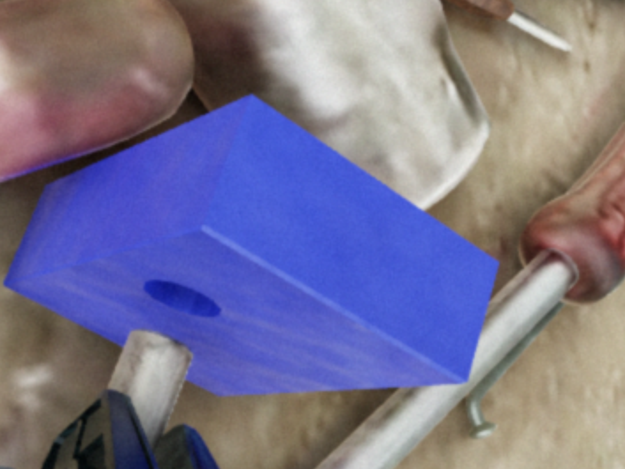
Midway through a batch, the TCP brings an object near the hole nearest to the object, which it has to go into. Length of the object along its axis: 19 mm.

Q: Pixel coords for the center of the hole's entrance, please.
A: [181, 298]
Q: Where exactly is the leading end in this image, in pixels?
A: [163, 340]
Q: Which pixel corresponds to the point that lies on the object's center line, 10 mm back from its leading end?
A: [138, 404]
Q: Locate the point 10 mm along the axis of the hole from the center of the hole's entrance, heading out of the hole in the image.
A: [158, 362]
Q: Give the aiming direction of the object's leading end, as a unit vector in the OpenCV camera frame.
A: [0.34, -0.89, 0.29]
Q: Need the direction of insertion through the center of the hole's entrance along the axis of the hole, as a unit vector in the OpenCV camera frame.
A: [0.32, -0.88, 0.35]
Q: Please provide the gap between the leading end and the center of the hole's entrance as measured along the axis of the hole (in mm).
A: 5.3 mm
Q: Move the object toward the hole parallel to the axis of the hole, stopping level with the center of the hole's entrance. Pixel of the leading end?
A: [175, 307]
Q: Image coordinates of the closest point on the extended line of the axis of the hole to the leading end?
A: [169, 332]
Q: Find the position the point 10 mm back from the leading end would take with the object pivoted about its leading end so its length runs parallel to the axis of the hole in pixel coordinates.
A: [139, 404]
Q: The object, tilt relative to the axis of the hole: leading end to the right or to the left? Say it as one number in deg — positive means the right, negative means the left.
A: 1
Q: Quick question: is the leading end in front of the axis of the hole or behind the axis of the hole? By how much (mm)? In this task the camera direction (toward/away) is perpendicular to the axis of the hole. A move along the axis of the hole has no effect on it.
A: behind, 4.9 mm
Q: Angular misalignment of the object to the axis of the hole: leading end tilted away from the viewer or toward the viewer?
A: toward
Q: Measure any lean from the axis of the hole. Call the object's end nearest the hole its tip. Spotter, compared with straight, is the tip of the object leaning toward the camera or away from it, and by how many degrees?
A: Toward the camera, 3°
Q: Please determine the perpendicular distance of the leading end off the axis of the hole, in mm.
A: 4.9 mm
